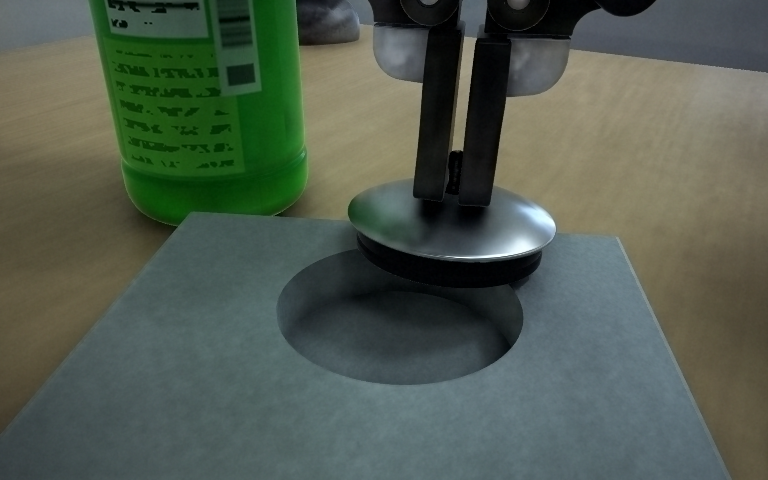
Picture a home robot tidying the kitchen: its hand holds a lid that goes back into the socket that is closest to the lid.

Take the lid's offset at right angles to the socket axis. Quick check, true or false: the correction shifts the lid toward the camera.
True
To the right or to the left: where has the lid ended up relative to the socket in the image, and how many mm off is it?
To the right, 10.7 mm
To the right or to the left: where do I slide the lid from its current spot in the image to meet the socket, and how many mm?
To the left, 10.7 mm
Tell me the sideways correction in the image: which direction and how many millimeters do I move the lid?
Left, 10.7 mm
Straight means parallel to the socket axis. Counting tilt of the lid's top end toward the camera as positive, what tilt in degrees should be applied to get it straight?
4°
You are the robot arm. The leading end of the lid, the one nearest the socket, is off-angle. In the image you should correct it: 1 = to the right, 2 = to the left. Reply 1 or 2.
1
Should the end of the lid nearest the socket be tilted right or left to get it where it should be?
right
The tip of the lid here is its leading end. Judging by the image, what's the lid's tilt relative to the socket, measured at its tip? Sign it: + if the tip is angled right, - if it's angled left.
-2°
